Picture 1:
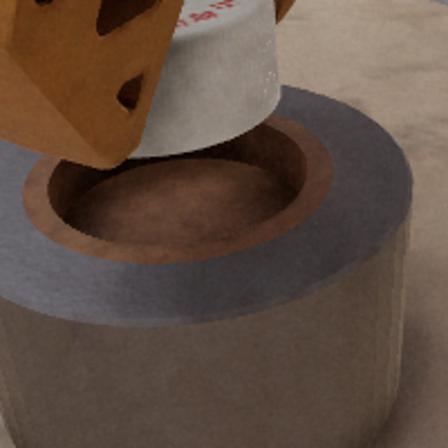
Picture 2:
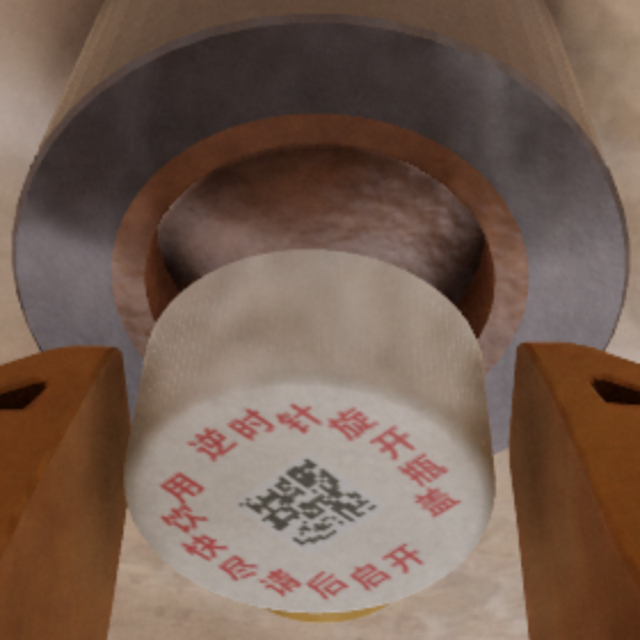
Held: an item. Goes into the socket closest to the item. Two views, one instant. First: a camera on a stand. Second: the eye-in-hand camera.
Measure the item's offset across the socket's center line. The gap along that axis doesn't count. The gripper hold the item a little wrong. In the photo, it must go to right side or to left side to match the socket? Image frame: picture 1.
Right side
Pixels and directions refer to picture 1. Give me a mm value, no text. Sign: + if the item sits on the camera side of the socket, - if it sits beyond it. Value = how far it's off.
-1.1
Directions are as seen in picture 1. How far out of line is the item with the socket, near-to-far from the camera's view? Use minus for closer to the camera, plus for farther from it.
+1.1 mm
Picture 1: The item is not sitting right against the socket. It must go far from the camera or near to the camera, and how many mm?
Near to the camera, by 1.1 mm.
